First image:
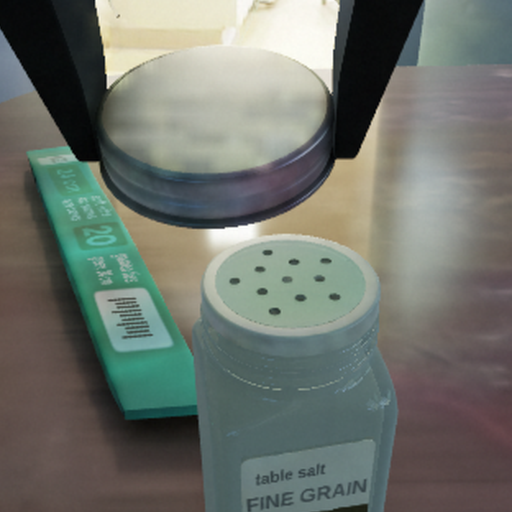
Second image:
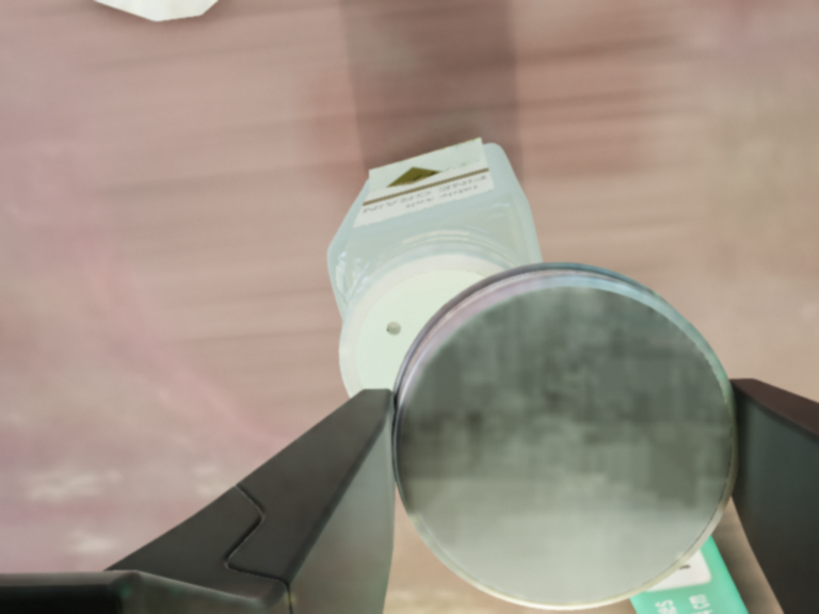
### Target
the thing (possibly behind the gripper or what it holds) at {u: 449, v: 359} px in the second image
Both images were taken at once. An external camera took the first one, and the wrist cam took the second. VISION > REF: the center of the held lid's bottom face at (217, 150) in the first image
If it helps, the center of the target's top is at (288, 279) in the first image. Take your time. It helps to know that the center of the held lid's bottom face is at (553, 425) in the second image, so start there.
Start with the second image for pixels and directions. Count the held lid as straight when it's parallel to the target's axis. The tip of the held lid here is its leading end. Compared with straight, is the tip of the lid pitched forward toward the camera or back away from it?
The tip is pitched back away from the camera.

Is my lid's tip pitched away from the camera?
Yes.

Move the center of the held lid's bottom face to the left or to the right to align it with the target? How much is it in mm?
left, 14 mm

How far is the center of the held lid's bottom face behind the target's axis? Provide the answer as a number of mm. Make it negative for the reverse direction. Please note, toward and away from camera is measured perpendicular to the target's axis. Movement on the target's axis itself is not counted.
-2
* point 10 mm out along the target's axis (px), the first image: (289, 240)
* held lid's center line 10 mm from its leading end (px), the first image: (214, 105)
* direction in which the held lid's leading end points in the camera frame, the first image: [0.04, 0.70, 0.72]
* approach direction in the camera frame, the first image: [0.02, 0.83, 0.55]
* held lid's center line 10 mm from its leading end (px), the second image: (563, 447)
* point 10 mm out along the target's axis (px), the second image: (450, 382)
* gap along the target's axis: 32 mm
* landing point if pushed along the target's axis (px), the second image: (530, 339)
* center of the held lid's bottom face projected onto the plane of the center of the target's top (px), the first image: (222, 287)

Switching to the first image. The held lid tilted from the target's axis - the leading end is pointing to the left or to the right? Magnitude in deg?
right, 0.7°
